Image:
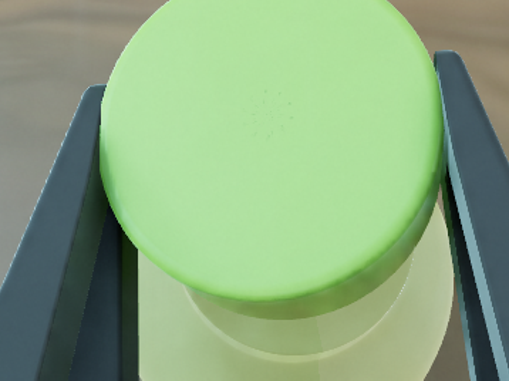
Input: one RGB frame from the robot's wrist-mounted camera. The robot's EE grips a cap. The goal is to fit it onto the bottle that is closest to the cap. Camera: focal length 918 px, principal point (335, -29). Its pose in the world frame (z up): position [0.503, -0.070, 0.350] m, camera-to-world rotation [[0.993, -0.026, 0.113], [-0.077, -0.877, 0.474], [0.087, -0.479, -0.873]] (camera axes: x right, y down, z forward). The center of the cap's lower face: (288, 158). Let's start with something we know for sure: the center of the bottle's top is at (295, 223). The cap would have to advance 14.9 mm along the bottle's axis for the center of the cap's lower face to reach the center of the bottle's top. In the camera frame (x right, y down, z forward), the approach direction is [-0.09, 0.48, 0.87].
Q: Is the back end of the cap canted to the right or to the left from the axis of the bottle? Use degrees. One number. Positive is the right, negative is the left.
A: -10
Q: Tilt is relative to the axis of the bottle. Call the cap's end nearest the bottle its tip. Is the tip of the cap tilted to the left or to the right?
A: The tip is tilted to the right.
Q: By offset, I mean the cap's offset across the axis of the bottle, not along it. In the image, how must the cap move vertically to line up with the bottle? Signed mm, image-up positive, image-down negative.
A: -7 mm
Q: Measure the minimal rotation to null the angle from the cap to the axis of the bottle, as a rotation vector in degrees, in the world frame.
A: [-1, 10, 0]
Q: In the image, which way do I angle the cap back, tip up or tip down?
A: Tip down
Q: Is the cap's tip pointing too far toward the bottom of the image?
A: No
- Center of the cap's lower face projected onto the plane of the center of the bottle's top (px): (284, 184)
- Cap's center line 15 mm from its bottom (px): (274, 130)
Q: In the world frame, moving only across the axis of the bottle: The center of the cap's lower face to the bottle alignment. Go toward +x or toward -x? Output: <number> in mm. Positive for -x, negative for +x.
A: -2
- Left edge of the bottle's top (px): (171, 220)
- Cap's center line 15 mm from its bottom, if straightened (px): (292, 127)
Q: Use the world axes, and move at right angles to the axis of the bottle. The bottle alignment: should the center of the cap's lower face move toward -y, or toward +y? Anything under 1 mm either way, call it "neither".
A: -y
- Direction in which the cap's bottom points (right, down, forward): [0.08, 0.45, 0.89]
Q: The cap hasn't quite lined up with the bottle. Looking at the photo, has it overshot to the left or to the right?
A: It has overshot to the left.
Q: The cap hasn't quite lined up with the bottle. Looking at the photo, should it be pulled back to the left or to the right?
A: It should be pulled back to the right.
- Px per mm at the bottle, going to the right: 5.9
